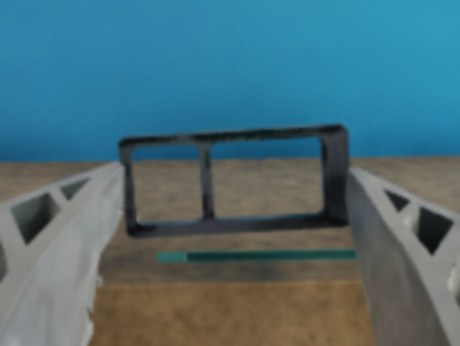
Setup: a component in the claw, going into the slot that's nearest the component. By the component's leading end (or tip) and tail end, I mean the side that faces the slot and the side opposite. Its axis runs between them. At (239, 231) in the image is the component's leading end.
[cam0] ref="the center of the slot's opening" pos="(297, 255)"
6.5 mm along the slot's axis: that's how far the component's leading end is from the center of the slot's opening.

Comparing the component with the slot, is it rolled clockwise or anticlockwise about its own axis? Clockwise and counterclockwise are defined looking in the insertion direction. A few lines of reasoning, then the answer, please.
Across its leading end, its midline runs from (126, 237) to (349, 225)
Matched to the slot, that would run from (127, 232) to (351, 229)
So it's rolled about 6° anticlockwise
=> Anticlockwise

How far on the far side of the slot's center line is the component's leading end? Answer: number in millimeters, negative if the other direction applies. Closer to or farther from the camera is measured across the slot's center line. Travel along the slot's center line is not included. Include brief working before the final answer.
Leading end at (239, 231), slot at (297, 255)
Gap along the axis ≈ 6.5 mm
Pushed straight in, it lands at (240, 276)
Its miss has a component of 21.2 px nearer to the camera
Scale that way ≈ 3.28 px/mm
Offset = 21.2 / 3.28 = 6.5 mm
=> -6.5

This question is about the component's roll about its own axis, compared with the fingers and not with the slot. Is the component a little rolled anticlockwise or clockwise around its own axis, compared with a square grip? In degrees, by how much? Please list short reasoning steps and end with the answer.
Across its leading end, its midline runs from (126, 237) to (349, 225)
Square in the fingers, that would run from (127, 231) to (352, 230)
So it's rolled about 7° anticlockwise
=> Anticlockwise, 7°

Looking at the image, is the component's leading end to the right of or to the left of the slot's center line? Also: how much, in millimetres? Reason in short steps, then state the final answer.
Leading end at (239, 231), slot at (297, 255)
Gap along the axis ≈ 6.5 mm
Pushed straight in, it lands at (240, 276)
Its miss has a component of 56.8 px to the left
Scale that way ≈ 7.13 px/mm
Offset = 56.8 / 7.13 = 8.0 mm
=> Left, 8.0 mm

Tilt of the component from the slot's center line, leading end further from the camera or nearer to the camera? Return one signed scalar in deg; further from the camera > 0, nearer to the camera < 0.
-1

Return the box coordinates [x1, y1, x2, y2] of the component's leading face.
[126, 223, 351, 239]

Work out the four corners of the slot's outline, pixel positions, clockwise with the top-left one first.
(185, 252), (407, 249), (410, 257), (184, 261)

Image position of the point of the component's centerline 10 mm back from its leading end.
(238, 159)

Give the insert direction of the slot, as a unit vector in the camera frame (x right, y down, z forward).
[0.02, 0.99, 0.14]

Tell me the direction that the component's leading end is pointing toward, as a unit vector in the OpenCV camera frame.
[0.01, 0.99, 0.12]

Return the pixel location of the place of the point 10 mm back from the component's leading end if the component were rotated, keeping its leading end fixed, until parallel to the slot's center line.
(238, 160)
